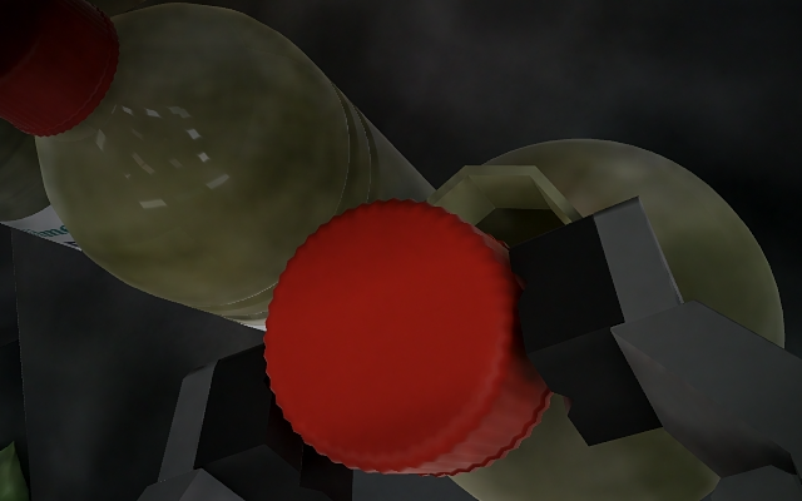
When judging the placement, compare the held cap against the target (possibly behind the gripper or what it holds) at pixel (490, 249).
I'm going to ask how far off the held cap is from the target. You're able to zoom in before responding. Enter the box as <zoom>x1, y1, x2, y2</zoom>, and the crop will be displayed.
<zoom>130, 11, 620, 501</zoom>
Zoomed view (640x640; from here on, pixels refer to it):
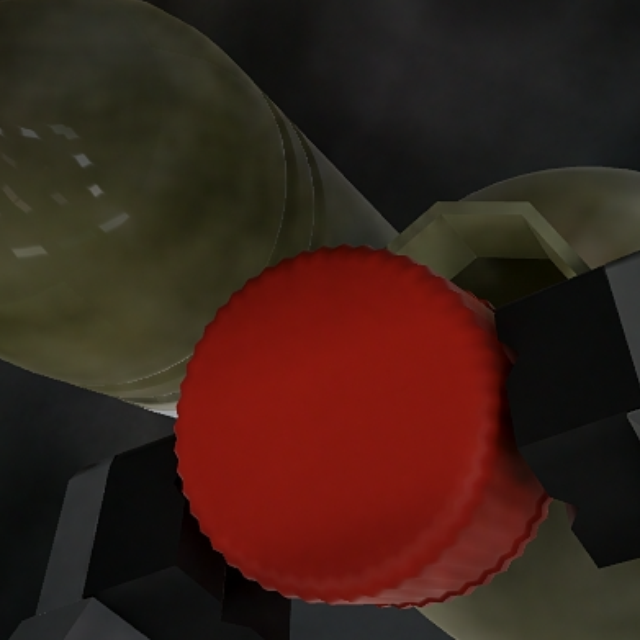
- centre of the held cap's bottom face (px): (405, 440)
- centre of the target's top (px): (470, 311)
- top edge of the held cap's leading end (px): (401, 286)
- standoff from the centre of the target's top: 4 mm
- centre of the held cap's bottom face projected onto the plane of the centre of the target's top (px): (416, 445)

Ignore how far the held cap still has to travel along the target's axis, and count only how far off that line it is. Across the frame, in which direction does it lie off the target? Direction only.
left

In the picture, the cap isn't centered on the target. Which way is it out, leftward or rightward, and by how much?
Leftward, 6 mm

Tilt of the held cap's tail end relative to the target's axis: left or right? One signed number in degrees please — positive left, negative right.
+2.6

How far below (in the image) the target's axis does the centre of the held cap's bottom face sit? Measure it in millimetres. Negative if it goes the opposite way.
+13

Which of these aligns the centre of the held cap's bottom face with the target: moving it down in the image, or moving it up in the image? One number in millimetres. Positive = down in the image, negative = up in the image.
-13

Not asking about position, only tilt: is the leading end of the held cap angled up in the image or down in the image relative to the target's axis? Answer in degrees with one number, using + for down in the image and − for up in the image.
-1.3

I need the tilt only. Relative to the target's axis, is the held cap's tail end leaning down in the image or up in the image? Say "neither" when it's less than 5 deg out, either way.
neither
